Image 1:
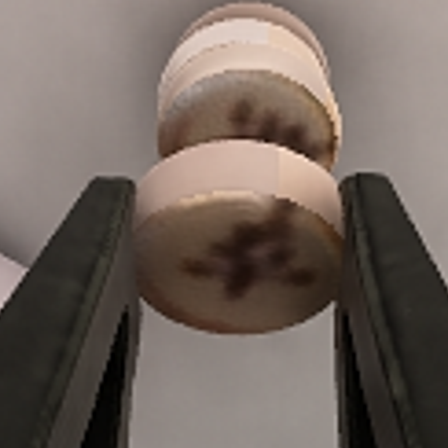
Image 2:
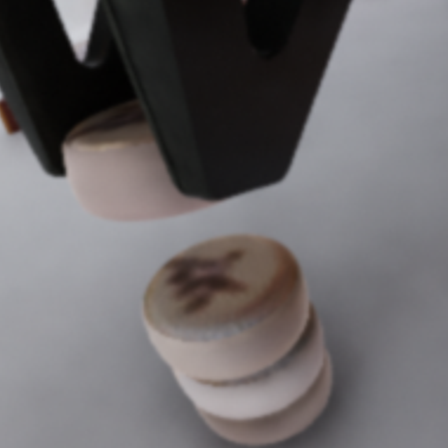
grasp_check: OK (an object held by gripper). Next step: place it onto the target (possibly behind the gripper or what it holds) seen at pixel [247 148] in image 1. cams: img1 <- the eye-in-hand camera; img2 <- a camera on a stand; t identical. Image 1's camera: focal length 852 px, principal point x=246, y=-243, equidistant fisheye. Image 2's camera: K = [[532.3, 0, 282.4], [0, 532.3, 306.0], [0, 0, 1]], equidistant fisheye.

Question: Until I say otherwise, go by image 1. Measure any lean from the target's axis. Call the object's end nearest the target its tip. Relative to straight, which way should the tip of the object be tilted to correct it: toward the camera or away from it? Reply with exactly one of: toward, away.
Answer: away
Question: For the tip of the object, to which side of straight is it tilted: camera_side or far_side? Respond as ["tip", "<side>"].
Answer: ["tip", "camera_side"]
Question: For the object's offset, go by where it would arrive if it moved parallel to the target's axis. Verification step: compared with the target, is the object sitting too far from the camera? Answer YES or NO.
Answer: NO
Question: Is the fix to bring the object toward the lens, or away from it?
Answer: Away from the lens, 2 mm.
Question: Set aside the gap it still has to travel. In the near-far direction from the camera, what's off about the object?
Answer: It's too near the camera.
